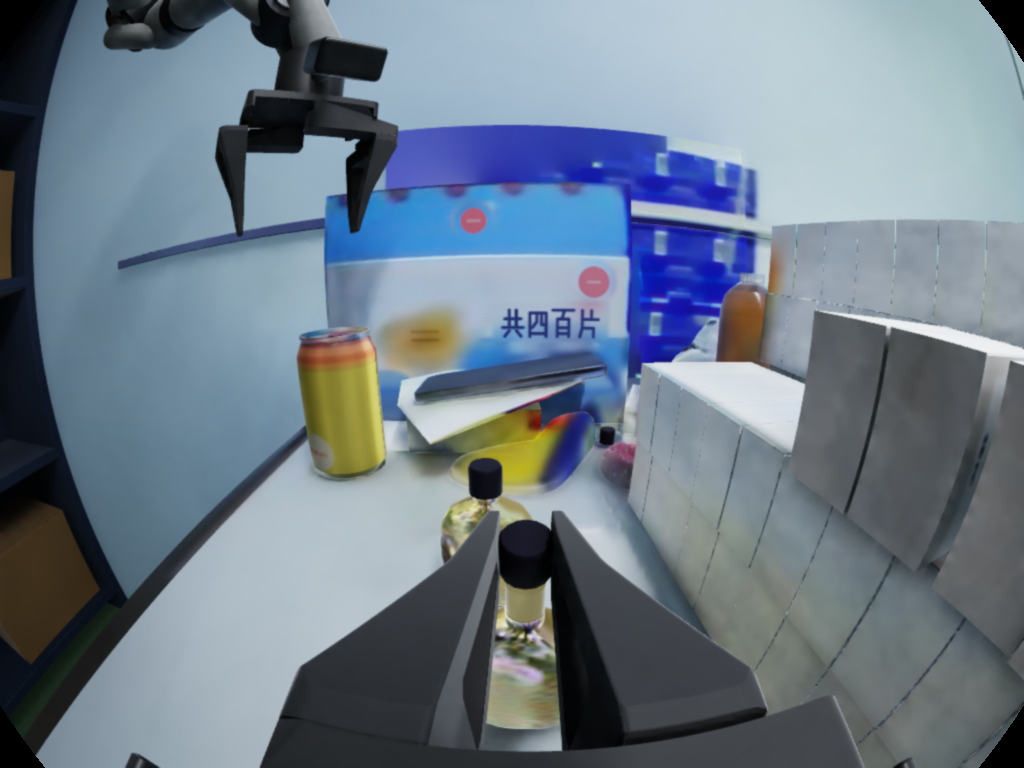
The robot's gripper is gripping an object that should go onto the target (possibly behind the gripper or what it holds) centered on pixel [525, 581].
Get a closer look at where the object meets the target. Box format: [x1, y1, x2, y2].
[480, 510, 580, 610]
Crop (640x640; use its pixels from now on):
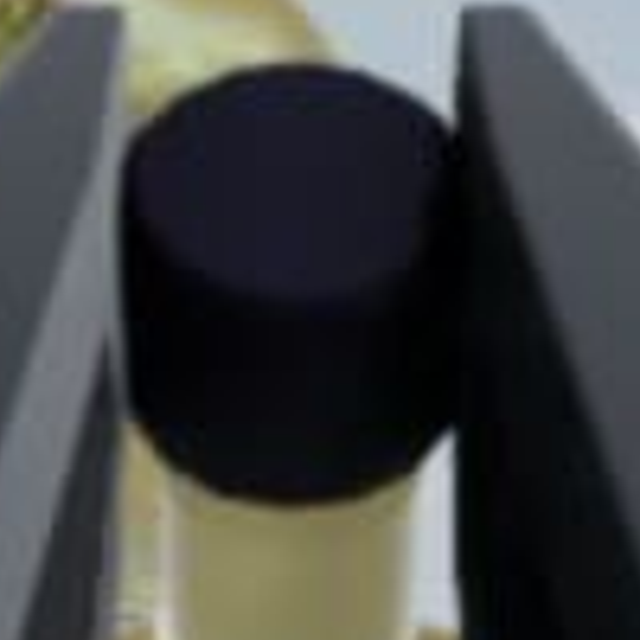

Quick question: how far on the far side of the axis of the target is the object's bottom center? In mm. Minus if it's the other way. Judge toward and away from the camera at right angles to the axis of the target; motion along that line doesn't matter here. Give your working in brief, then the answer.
Bottom at [293, 379], target at [291, 459]
Gap along the axis ≈ 3.2 mm
Pushed straight on, it lands at [293, 431]
Its miss has a component of 27.7 px away from the camera
Scale that way ≈ 14.62 px/mm
Offset = 27.7 / 14.62 = 1.9 mm
=> 1.9

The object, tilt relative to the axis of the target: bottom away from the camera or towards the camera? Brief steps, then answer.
If it were straight, the object would be seen about 49° from end-on
It's seen about 38° from end-on
Its rear end leans 49 - 38 = 11° towards the camera, so its bottom points away from the camera
=> Away

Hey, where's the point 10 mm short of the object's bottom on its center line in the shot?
[296, 236]

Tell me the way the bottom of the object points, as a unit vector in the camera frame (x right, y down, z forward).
[0.01, 0.89, 0.45]

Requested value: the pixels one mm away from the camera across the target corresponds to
14.8

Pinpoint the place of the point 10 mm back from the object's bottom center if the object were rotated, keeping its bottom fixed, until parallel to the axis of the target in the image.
[296, 204]
